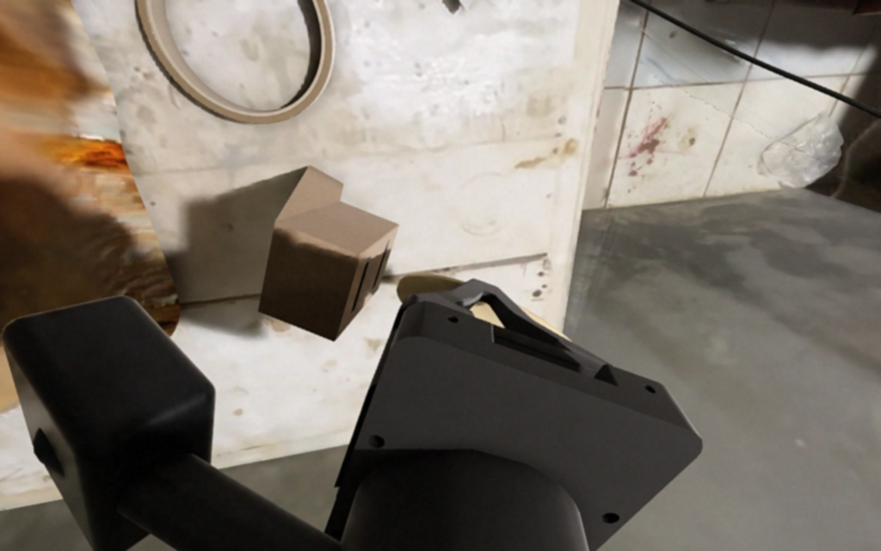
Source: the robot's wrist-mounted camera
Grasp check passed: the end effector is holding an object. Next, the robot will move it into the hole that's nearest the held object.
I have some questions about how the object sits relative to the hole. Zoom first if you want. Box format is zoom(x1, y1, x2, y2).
zoom(310, 200, 450, 340)
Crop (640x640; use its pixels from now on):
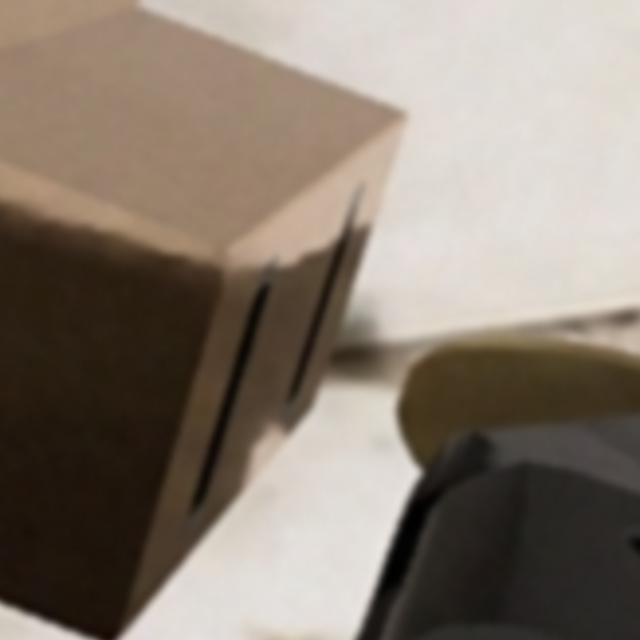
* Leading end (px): [404, 385]
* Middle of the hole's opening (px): [229, 401]
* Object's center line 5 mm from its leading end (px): [445, 403]
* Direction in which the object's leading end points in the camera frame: [-0.91, -0.41, 0.05]
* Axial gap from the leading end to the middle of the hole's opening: 18 mm
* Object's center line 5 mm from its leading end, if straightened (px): [446, 402]
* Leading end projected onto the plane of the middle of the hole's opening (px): [250, 323]
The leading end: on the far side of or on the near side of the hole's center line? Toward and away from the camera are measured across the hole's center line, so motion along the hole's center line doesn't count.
Near side
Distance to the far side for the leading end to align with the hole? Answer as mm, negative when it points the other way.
6
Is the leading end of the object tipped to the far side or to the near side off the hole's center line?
Far side
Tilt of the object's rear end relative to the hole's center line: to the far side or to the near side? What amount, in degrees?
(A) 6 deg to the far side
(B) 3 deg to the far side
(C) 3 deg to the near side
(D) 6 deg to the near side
C
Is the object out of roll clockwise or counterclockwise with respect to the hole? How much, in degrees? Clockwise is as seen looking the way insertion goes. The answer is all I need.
1 deg counterclockwise
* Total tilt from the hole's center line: 4 deg
